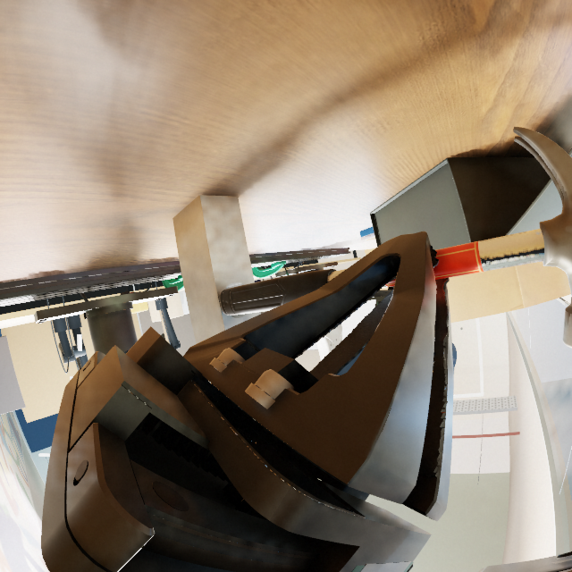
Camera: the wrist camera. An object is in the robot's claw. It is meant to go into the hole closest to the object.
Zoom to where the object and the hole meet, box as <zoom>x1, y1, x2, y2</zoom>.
<zoom>160, 190, 300, 330</zoom>
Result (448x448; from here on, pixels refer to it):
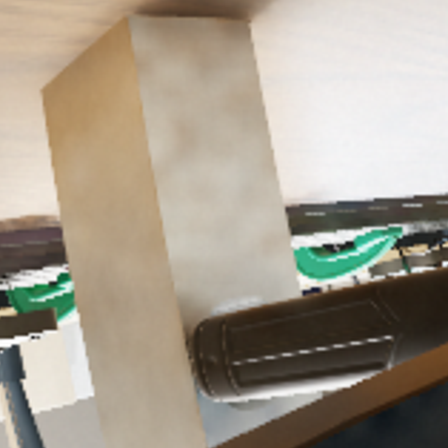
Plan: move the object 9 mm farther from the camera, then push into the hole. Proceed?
Yes. It's already straight, so go ahead.
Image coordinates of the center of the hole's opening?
(249, 353)
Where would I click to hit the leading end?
(211, 360)
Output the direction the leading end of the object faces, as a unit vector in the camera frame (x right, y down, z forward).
[-0.69, 0.14, 0.71]
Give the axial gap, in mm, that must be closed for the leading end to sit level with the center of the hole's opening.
0 mm
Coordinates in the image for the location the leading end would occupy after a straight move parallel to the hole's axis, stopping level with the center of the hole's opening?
(210, 360)
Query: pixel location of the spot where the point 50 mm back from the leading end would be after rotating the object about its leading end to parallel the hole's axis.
(384, 328)
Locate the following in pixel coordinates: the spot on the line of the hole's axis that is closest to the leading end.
(249, 352)
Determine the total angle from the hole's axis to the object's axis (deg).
1°
